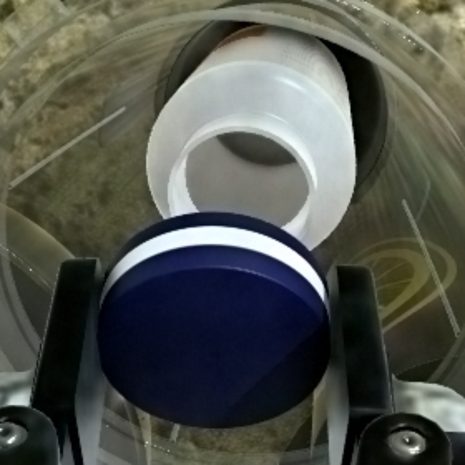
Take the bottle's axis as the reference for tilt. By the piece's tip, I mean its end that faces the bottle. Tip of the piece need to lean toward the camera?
No
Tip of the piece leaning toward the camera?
Yes
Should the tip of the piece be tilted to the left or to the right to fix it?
The tip should be tilted to the right.
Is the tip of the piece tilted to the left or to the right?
The tip is tilted to the left.
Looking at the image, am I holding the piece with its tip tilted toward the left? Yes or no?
Yes
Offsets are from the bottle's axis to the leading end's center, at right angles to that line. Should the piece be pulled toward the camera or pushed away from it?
pulled
